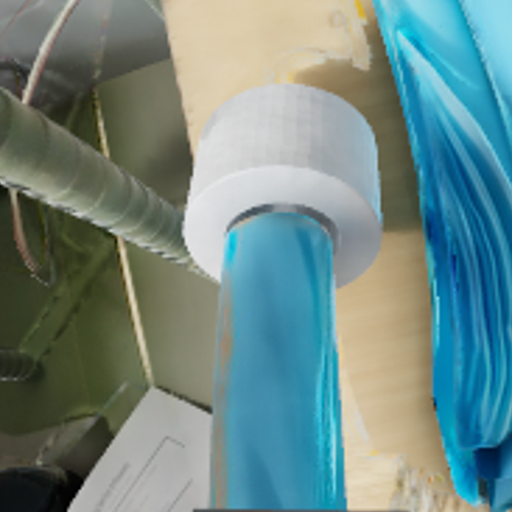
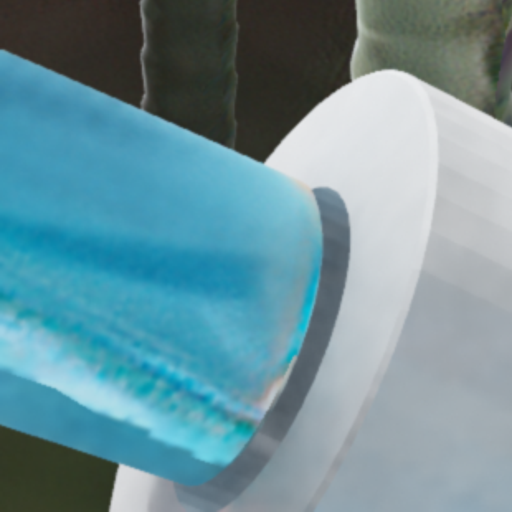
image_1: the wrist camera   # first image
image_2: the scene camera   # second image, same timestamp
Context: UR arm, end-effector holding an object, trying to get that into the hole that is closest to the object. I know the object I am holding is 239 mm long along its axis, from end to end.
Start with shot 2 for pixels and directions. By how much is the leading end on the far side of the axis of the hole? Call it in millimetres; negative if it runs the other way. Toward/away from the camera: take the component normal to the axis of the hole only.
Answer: +1.1

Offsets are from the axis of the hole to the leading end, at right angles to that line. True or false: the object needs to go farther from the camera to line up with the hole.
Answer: False

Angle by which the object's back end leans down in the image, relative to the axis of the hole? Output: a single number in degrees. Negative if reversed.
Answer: +3

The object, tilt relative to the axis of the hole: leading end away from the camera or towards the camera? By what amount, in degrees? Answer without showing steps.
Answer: Away, 1 deg

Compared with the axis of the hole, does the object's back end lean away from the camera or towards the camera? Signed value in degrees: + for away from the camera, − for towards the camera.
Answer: -1
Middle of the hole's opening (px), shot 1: (282, 240)
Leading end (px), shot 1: (277, 242)
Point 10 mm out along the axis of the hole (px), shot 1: (280, 261)
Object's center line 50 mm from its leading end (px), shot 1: (278, 364)
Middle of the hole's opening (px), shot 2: (258, 346)
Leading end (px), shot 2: (251, 330)
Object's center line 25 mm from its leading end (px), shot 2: (46, 255)
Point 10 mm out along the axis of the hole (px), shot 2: (180, 312)
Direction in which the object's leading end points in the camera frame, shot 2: [0.80, 0.39, 0.45]
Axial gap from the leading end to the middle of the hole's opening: 1.2 mm
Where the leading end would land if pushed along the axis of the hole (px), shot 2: (260, 334)
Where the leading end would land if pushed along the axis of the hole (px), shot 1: (277, 240)

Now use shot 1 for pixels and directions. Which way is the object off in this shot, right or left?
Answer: It's off to the left.

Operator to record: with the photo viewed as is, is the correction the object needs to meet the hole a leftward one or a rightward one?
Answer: Rightward

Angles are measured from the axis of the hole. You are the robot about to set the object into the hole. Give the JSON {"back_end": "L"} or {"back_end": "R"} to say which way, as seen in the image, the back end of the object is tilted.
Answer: {"back_end": "R"}
